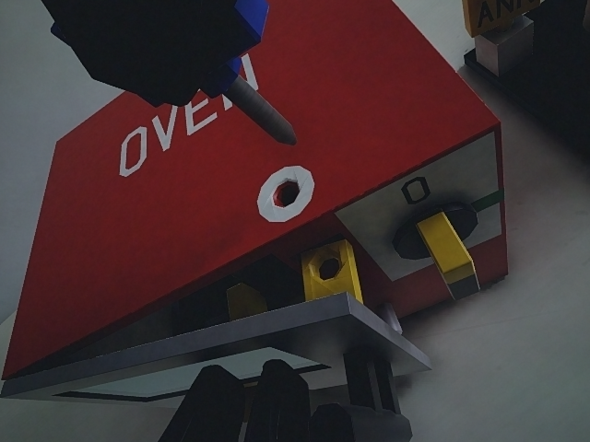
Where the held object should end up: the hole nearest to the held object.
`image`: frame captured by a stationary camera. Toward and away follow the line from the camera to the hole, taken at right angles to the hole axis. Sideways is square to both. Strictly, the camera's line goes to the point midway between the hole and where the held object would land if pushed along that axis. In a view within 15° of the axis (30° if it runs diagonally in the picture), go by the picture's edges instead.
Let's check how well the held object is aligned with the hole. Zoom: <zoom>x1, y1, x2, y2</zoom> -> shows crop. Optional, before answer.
<zoom>210, 40, 400, 230</zoom>
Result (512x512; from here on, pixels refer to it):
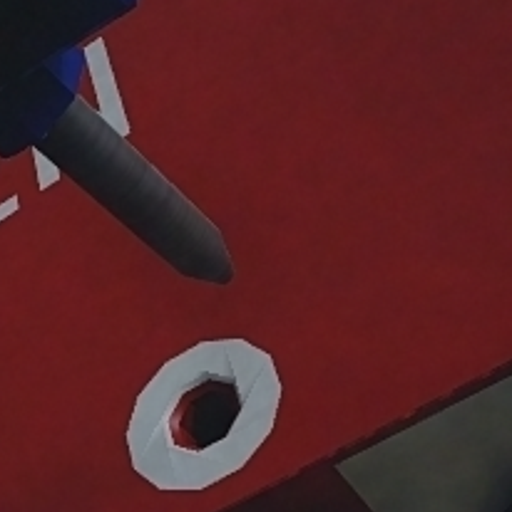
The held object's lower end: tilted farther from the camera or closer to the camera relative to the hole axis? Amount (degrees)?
6° closer
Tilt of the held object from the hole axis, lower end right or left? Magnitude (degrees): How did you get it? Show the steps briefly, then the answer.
Lower end at [227, 277]
30 mm back along its center line: [12, 80]
If it were straight, that would be at [56, 57]
The difference has a component of 46.5 px left
At about 12.14 px/mm, that's 46.5 / 12.14 = 3.8 mm
Its top leans asin(3.8 / 30) = 7° that way, so its lower end points right
Answer: 7° right
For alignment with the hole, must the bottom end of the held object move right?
no
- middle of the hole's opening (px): [201, 412]
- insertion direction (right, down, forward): [0.47, 0.44, 0.77]
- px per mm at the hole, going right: 8.6
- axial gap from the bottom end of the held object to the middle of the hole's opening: 12.9 mm
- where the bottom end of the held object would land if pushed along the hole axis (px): [280, 345]
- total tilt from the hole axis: 9°
